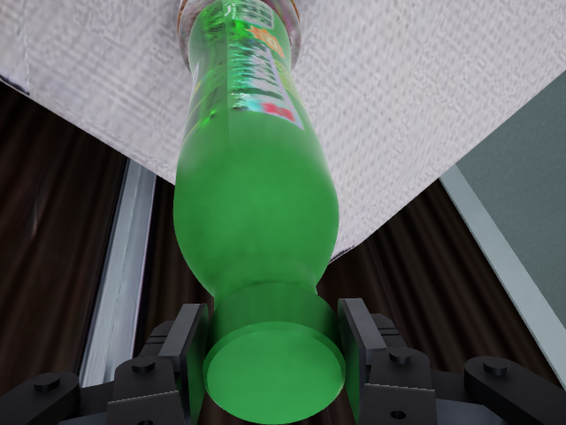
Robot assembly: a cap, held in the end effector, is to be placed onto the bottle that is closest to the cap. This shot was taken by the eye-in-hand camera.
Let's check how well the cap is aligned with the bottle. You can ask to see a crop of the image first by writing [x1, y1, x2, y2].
[160, 195, 390, 425]
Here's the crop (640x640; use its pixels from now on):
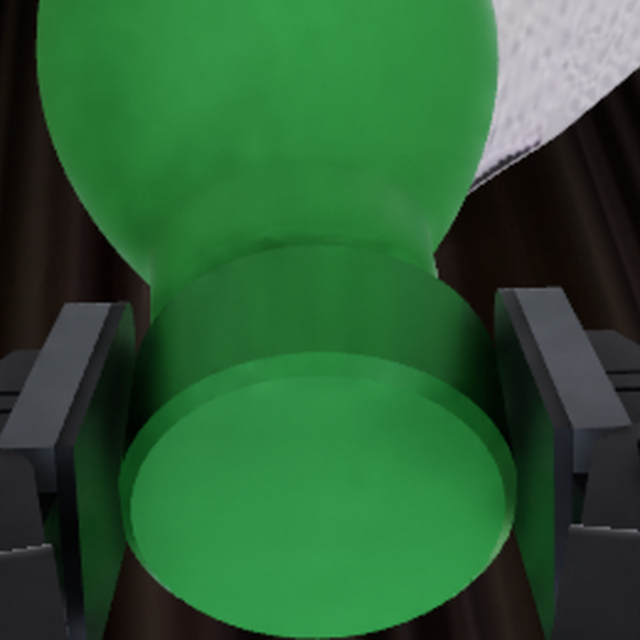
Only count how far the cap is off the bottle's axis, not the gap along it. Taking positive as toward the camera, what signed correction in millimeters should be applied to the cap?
-1.7 mm
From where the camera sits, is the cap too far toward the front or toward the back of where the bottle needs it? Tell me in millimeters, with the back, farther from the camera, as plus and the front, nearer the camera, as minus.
-1.7 mm
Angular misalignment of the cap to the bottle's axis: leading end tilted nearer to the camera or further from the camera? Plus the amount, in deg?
8 deg further
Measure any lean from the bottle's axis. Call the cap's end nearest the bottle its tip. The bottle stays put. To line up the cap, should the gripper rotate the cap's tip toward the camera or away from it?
Rotate the tip 8° toward the camera.
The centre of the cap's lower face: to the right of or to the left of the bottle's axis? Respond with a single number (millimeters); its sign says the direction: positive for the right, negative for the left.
1.2
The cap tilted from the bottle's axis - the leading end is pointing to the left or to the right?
Right
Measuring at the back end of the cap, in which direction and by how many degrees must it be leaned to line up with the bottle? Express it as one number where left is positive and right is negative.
-4°
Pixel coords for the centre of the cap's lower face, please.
(316, 390)
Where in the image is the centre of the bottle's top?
(300, 343)
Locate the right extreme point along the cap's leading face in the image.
(499, 377)
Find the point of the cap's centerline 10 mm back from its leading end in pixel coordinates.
(317, 458)
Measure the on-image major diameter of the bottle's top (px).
289
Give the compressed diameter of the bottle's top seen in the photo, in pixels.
190
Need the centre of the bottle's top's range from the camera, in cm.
16.9 cm
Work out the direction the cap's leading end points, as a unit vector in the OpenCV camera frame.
[-0.03, -0.51, 0.86]
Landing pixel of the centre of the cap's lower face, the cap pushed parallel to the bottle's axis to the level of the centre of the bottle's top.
(310, 332)
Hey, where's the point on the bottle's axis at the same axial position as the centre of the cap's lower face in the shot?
(306, 401)
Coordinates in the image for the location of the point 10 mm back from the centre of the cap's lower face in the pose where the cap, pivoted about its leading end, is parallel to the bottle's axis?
(325, 467)
